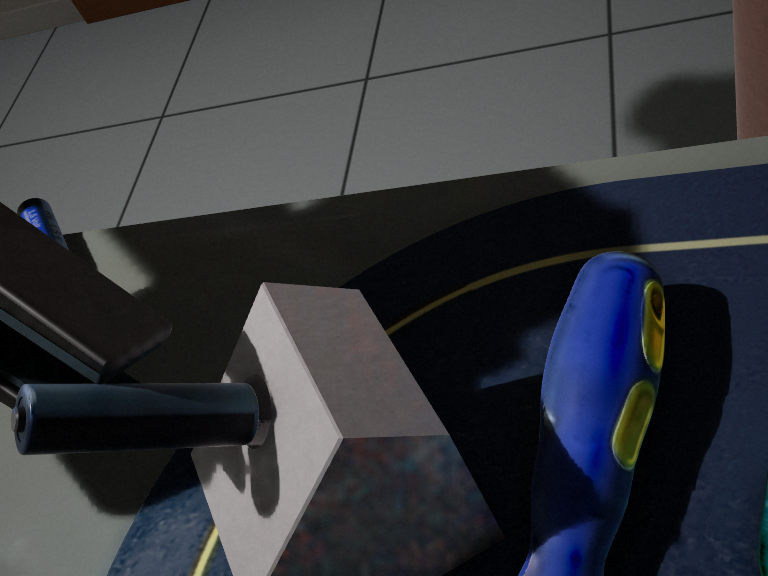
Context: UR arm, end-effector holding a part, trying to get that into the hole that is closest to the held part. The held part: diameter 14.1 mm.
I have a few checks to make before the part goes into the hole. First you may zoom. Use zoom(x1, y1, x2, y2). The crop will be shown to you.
zoom(10, 240, 320, 550)
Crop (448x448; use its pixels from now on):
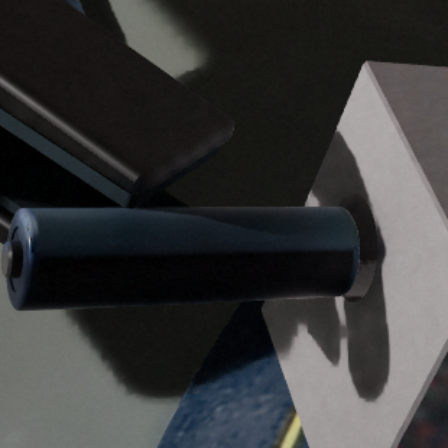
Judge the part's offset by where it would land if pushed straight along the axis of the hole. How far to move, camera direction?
2.1 mm away from the camera.
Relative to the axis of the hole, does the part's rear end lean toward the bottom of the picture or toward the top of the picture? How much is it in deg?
Down, 1°
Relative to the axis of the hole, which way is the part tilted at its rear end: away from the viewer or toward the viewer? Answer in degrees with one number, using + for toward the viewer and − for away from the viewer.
0
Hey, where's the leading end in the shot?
(342, 251)
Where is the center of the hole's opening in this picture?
(352, 247)
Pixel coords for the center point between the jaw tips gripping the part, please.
(168, 211)
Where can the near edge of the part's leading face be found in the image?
(362, 251)
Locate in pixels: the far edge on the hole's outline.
(329, 247)
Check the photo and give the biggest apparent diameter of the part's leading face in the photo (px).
90 px
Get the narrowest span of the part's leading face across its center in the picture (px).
39 px
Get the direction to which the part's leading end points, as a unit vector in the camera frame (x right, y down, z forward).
[0.82, 0.06, 0.56]
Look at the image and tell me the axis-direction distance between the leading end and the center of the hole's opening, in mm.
2.8 mm
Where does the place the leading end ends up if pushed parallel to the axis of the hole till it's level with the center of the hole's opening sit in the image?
(358, 251)
